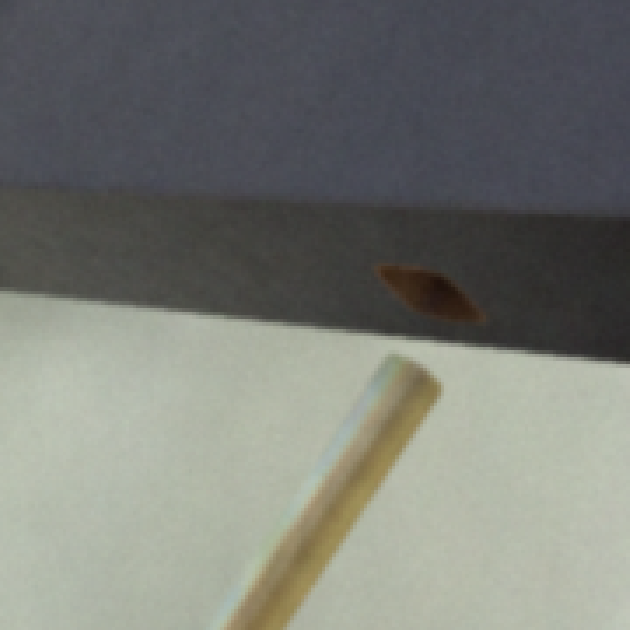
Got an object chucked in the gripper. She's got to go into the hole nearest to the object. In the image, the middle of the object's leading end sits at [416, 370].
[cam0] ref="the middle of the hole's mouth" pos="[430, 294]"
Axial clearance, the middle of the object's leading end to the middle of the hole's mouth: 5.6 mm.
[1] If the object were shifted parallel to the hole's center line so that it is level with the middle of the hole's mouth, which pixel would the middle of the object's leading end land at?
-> [445, 311]
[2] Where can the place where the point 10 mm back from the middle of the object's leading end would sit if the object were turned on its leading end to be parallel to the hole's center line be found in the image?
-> [363, 480]
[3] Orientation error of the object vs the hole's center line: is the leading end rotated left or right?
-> right
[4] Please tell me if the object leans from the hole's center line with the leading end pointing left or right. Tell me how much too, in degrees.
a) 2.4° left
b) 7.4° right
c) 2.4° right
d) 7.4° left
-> b
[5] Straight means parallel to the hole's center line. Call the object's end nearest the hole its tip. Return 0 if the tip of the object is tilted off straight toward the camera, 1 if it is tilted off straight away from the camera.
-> 0
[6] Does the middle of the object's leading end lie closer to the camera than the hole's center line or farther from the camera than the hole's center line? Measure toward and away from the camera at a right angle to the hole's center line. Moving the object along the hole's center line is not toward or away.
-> farther
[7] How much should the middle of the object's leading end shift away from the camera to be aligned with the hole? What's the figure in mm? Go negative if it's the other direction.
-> -1.9
